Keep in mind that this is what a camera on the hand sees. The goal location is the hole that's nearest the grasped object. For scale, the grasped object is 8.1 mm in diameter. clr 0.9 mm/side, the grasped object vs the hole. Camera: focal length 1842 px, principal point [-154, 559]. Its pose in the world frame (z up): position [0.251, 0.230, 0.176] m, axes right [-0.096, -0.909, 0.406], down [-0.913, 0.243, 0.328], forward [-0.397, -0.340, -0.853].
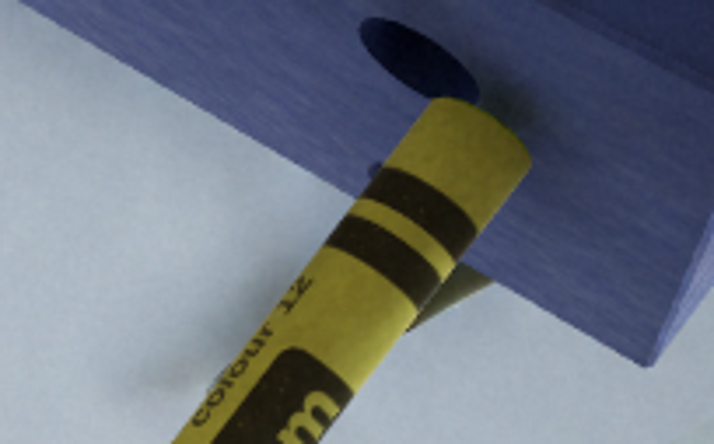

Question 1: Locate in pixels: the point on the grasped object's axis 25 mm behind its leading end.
[258, 424]
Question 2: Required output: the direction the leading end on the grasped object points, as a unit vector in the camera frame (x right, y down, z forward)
[0.60, -0.80, -0.07]
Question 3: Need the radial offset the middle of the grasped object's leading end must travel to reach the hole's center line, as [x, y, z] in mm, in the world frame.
[2.6, 2.5, -5.8]
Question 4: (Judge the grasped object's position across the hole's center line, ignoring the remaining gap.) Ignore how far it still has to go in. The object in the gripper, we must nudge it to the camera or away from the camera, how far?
Away from the camera, 2.4 mm.
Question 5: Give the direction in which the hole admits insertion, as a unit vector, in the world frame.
[0.69, -0.72, 0.00]
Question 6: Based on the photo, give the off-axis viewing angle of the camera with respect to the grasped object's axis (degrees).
73°
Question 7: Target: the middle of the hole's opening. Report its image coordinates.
[418, 63]
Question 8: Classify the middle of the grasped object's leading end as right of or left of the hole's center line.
Right
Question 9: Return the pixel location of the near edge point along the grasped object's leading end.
[496, 115]
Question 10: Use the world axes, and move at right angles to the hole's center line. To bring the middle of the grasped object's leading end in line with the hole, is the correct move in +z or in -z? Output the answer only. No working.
-z
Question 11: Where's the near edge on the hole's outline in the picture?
[433, 40]
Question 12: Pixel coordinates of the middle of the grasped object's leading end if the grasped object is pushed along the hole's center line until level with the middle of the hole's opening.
[502, 104]
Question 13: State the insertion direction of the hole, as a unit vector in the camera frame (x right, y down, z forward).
[0.59, -0.81, -0.03]
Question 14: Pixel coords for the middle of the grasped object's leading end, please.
[483, 130]
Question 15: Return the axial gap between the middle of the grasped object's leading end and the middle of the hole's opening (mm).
2.2 mm
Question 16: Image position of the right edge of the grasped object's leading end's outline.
[533, 164]
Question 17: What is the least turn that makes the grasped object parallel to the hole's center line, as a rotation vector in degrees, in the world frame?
[2, 2, -1]
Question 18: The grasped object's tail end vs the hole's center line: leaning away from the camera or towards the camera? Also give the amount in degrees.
Away, 2°
